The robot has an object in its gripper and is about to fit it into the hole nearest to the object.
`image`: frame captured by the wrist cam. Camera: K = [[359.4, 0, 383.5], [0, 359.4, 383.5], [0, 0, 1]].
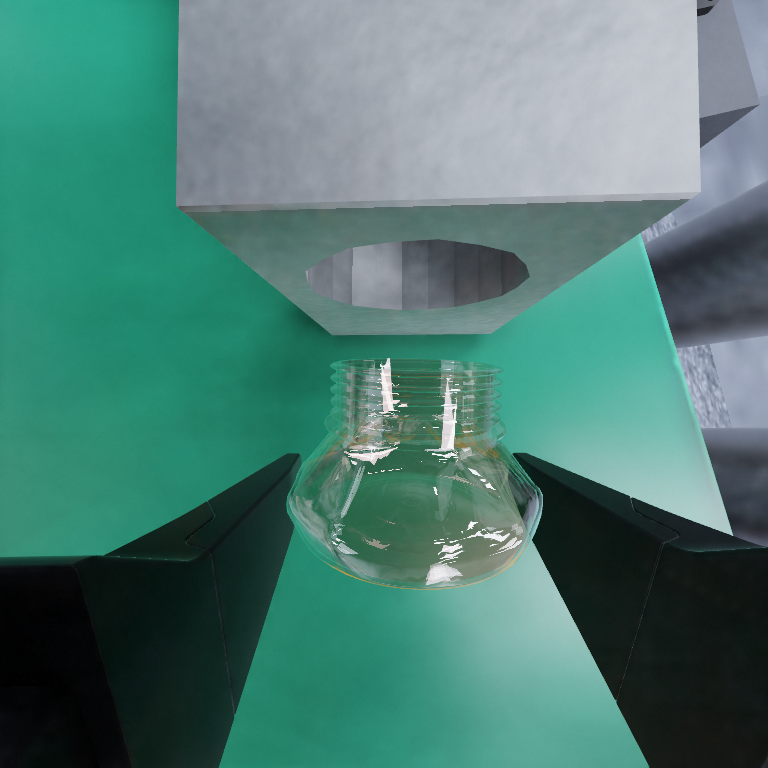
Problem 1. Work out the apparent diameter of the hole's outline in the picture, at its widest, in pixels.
222 px
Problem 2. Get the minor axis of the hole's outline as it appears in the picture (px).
69 px
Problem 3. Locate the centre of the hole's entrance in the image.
(414, 285)
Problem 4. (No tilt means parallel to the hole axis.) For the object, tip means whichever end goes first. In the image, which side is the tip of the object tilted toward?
Right
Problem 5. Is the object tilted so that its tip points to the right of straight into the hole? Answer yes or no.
yes
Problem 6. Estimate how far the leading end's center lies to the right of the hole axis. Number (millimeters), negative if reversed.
0.2
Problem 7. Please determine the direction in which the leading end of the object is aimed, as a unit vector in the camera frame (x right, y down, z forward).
[0.02, -0.99, -0.13]
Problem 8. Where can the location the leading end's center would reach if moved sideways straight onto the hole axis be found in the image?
(414, 363)
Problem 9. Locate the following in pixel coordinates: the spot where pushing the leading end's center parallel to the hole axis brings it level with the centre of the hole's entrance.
(415, 285)
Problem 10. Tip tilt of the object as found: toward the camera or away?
As found, the tip is tilted 9° toward the camera.
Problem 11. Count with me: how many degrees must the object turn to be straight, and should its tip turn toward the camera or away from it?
9 degrees, away from the camera.
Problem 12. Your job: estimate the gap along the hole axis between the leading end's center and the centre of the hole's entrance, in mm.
20.5 mm
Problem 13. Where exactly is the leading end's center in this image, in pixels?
(415, 363)
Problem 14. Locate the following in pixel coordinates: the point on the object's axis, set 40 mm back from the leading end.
(411, 508)
